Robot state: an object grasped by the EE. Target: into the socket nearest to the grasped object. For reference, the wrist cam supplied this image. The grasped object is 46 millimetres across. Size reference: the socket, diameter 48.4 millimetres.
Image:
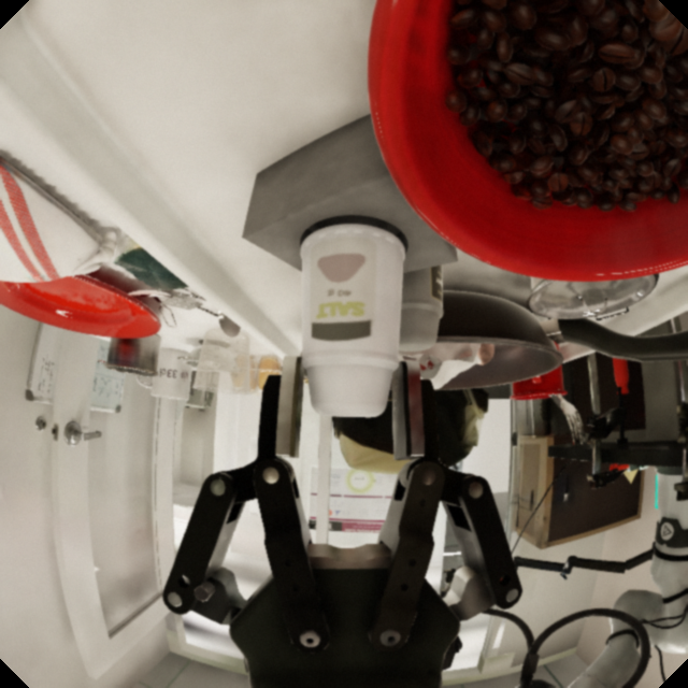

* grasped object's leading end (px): x=352, y=252
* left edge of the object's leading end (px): x=301, y=251
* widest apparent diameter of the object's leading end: 104 px
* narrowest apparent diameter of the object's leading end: 51 px
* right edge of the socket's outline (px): x=407, y=249
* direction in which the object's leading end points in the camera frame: [0.03, -0.97, 0.23]
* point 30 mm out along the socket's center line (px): x=352, y=309
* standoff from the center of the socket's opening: 2.7 mm
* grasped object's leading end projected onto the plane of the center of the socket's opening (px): x=353, y=247
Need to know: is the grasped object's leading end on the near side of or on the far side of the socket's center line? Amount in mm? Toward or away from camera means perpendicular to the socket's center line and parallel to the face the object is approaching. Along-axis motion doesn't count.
near side, 0.3 mm
